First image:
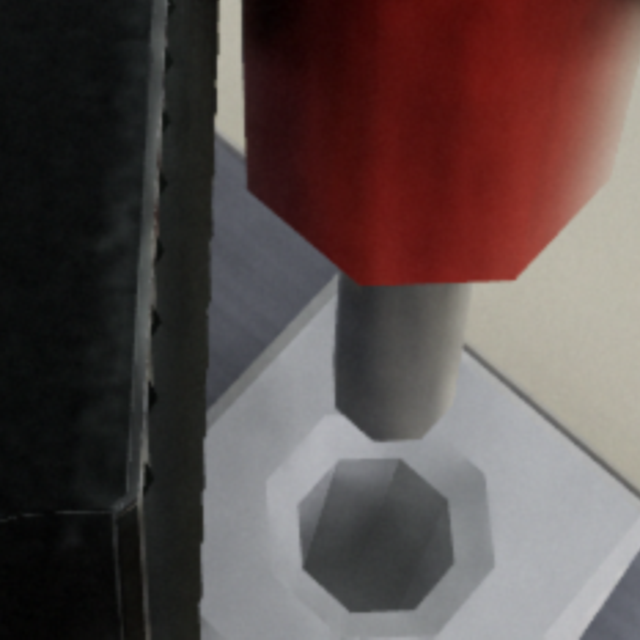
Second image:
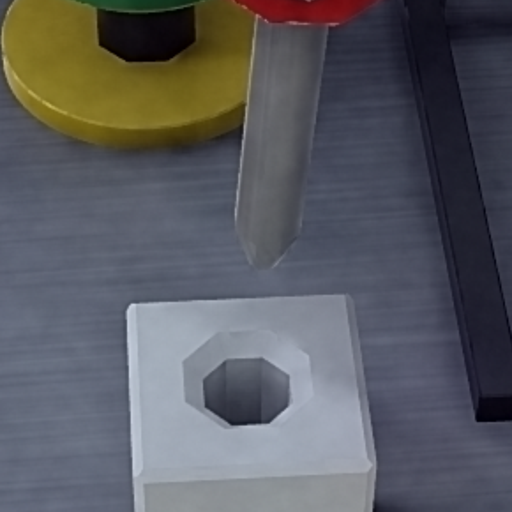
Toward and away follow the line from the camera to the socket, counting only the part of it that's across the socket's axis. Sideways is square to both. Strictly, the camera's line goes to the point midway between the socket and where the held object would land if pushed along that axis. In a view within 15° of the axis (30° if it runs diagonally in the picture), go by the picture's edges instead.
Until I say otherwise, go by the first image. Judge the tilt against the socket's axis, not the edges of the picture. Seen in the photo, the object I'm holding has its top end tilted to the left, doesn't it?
Yes
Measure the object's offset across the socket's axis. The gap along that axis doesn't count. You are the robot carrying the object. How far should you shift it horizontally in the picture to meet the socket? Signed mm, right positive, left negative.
+2 mm
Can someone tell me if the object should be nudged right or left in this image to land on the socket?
It should be nudged right.
